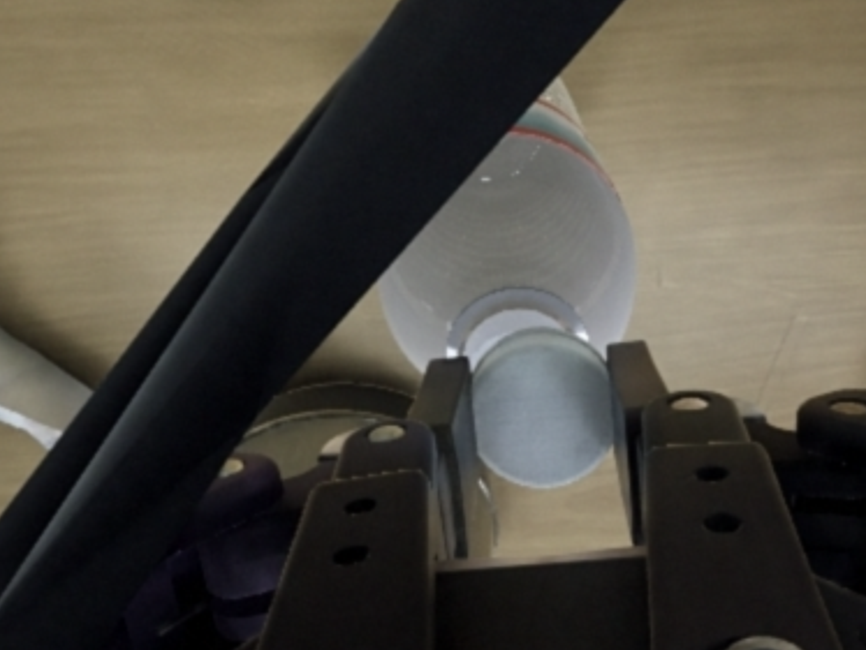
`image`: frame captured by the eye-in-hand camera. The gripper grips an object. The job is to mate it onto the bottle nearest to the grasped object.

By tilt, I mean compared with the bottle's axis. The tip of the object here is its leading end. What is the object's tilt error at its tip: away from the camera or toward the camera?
The tip is off by 15° away from the camera.

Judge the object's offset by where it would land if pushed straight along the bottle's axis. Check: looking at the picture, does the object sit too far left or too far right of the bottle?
Too far right

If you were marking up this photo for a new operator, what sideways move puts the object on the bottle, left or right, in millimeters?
Left, 3.4 mm

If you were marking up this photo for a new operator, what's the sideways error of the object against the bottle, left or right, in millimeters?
Right, 3.4 mm

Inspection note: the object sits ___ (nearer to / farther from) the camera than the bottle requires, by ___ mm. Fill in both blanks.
Farther from, 1.2 mm

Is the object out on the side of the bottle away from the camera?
Yes

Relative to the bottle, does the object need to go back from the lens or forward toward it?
Forward toward the lens, 1.2 mm.
